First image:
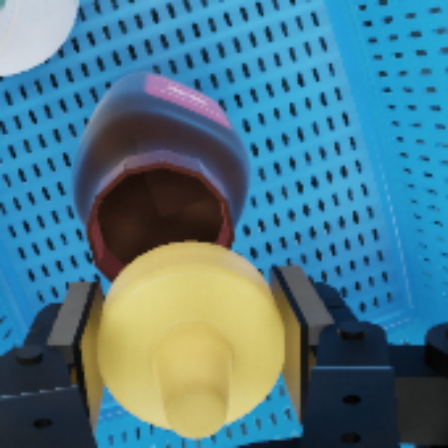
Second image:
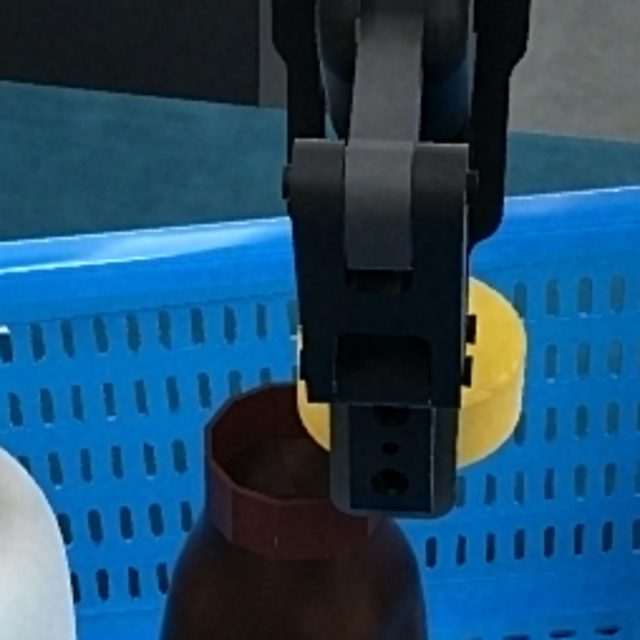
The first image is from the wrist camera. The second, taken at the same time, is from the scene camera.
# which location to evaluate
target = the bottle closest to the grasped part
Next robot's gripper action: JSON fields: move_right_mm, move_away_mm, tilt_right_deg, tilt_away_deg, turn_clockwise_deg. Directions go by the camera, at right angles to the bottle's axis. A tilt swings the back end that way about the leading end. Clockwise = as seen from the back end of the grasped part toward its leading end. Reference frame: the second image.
{"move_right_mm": -20.3, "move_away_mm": -4.2, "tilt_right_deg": 1, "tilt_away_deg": 0, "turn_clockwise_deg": 0}
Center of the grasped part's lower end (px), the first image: [189, 323]
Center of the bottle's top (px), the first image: [160, 234]
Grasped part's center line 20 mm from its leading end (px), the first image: [192, 364]
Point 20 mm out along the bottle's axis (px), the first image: [160, 266]
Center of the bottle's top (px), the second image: [296, 441]
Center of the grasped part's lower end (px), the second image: [408, 400]
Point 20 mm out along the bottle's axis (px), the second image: [298, 357]
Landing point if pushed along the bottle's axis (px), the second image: [407, 430]
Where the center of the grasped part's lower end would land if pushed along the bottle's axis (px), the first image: [188, 310]
